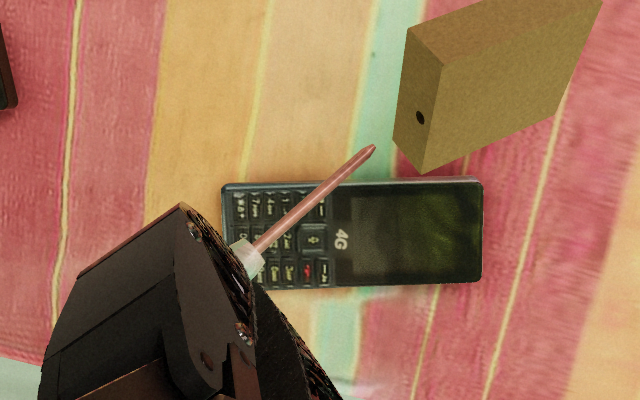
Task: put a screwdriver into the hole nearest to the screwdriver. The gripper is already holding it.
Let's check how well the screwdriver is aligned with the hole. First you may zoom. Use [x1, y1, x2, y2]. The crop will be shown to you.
[280, 70, 490, 280]
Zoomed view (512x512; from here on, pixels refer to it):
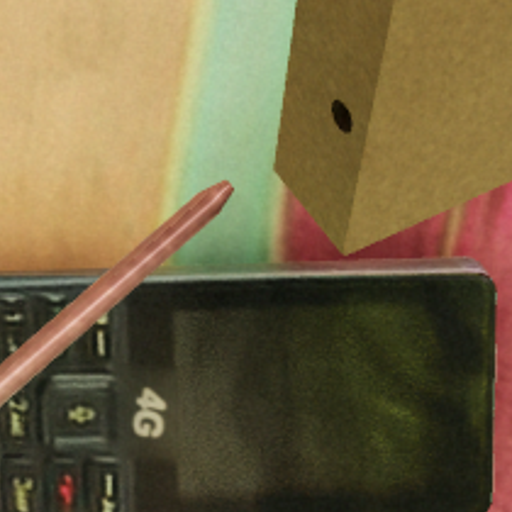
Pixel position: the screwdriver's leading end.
(228, 185)
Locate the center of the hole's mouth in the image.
(341, 116)
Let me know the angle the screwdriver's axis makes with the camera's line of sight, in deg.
67°
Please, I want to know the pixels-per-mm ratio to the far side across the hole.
3.4
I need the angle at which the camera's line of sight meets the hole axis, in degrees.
62°
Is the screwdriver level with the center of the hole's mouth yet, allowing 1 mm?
no
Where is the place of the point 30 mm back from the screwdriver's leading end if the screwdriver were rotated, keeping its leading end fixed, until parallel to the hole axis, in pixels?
(27, 271)
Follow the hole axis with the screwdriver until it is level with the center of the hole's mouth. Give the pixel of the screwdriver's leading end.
(356, 131)
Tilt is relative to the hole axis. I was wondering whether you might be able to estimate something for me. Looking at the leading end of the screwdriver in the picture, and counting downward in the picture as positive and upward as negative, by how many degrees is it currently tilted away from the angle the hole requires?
-17°
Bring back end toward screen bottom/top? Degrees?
Toward screen top, 17°
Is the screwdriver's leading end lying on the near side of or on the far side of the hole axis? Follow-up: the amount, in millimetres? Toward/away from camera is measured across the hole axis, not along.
near side, 2.4 mm
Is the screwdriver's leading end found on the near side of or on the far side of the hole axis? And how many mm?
near side, 2.4 mm
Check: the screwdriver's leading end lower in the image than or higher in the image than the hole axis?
lower
